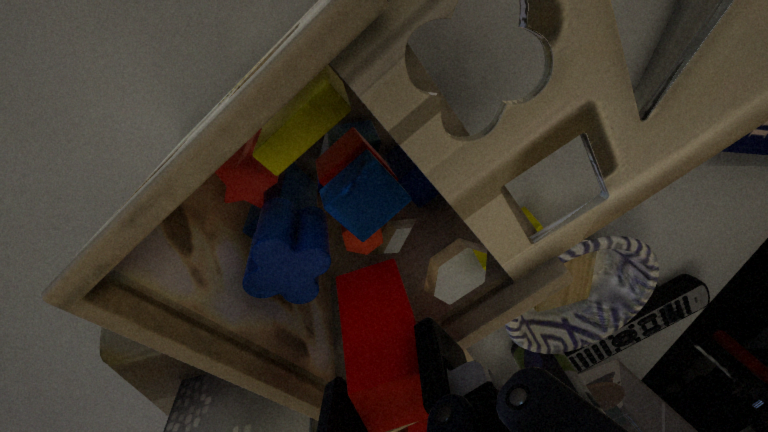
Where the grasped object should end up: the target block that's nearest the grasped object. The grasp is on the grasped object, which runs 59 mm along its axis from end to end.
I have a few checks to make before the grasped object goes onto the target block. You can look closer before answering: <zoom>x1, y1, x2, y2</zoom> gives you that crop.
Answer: <zoom>210, 62, 580, 432</zoom>
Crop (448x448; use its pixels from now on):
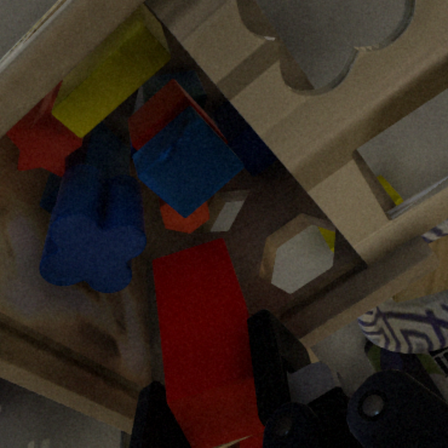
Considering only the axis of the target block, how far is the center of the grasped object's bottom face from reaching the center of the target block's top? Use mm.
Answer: 52.0 mm
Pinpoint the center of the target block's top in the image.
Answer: [185, 213]
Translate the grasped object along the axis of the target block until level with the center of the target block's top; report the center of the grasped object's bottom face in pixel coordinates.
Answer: [182, 201]
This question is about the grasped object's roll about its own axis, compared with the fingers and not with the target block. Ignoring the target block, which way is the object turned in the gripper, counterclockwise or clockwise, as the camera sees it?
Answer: It's turned clockwise in the gripper.
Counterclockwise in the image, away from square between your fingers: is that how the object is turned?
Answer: No
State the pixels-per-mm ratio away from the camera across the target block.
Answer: 1.6
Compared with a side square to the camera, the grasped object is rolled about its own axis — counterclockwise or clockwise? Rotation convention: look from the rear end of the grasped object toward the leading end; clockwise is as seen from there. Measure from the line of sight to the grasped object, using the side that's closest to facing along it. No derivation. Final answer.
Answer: counterclockwise
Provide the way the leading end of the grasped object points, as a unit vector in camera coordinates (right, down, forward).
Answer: [-0.18, -0.52, 0.84]
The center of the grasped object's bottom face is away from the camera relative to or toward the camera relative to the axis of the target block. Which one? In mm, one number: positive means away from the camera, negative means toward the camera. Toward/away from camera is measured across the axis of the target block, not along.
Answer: -7.9
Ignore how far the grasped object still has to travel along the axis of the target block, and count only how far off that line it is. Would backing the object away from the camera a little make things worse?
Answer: No
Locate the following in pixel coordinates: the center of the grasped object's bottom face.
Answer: [196, 273]
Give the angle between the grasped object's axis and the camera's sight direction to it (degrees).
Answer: 44
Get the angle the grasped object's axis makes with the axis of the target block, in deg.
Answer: 1
